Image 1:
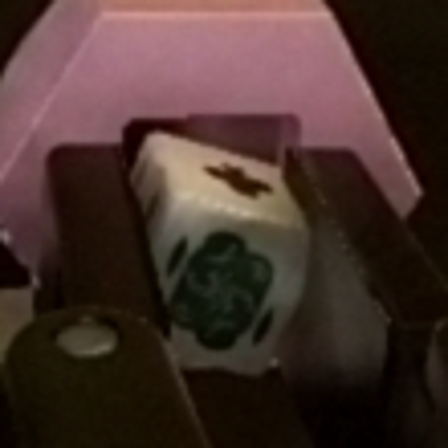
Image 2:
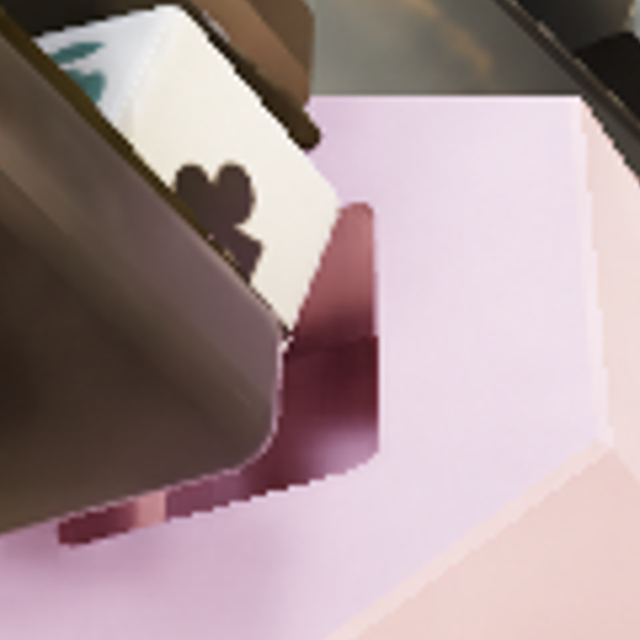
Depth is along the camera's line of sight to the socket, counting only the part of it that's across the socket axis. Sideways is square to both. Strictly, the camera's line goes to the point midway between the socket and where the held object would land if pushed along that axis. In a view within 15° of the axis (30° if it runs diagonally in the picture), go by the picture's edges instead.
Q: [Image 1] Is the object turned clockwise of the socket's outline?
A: Yes.
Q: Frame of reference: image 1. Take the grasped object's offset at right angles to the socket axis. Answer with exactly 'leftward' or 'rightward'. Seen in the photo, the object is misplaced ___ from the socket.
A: leftward
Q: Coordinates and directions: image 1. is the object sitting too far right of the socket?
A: no
